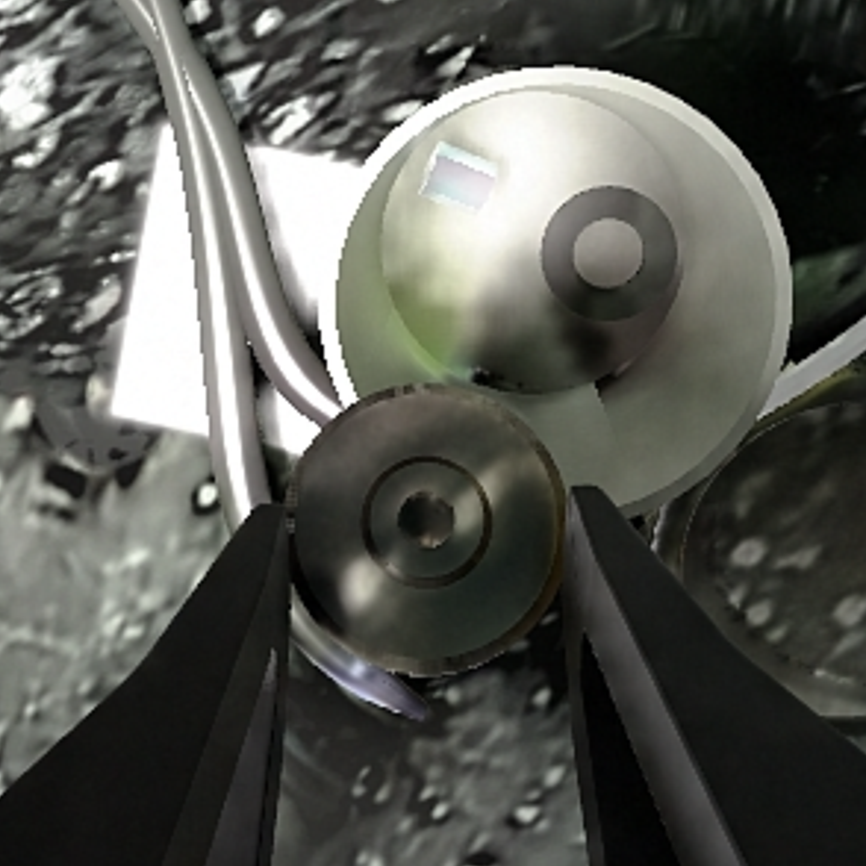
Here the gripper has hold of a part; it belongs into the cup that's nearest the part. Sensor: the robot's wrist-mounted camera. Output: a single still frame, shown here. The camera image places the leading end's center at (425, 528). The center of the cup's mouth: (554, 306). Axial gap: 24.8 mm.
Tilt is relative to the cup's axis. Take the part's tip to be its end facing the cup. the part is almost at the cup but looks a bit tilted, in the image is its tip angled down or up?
its tip is angled down.
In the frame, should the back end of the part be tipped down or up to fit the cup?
down
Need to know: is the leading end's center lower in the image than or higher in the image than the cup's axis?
Lower
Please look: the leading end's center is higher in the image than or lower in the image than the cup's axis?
Lower
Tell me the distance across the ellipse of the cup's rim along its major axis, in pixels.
442 px
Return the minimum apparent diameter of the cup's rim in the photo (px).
429 px
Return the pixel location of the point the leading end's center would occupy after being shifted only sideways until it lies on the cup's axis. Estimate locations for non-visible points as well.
(569, 351)
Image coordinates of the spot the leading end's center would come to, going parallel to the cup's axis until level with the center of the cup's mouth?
(432, 458)
